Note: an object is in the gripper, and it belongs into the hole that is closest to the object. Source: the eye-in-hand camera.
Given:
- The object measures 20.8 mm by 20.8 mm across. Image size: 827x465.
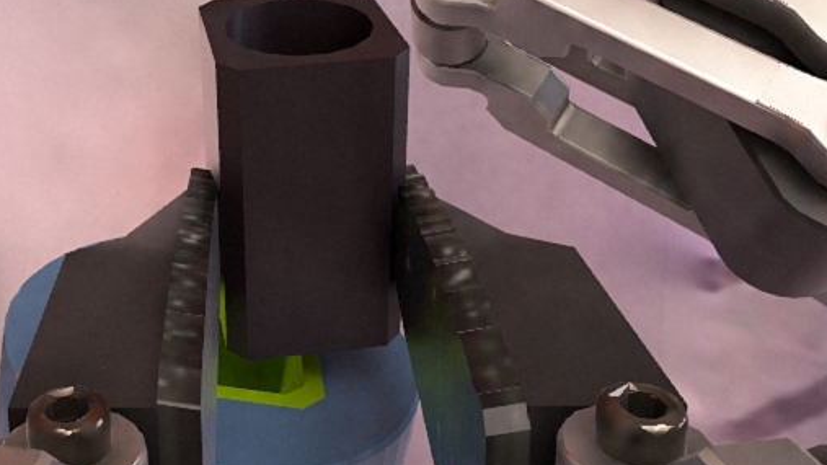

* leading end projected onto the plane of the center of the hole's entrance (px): (293, 347)
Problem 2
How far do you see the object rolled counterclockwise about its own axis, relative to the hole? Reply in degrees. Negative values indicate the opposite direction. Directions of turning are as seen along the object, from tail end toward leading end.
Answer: 8.2
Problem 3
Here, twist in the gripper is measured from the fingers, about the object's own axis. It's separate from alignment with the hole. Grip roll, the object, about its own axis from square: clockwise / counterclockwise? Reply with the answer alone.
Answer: counterclockwise
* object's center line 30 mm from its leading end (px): (298, 96)
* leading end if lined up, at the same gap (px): (220, 295)
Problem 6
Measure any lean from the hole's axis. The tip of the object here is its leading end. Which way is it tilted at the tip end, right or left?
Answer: right
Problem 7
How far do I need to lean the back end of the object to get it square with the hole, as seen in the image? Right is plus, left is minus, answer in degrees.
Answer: 9.3°
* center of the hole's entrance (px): (214, 332)
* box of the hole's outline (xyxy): [119, 276, 306, 397]
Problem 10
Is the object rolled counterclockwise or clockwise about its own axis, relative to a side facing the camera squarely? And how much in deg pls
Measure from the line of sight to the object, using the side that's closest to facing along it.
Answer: counterclockwise, 11.1°
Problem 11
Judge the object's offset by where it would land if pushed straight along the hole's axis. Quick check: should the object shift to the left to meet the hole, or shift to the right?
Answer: It should shift to the left.
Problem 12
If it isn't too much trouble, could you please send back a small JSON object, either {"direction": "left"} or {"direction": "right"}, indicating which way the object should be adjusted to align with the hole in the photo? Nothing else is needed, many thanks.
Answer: {"direction": "left"}
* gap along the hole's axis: 5.4 mm
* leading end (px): (300, 310)
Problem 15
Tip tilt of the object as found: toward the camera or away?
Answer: As found, the tip is tilted 7.7° away from the camera.
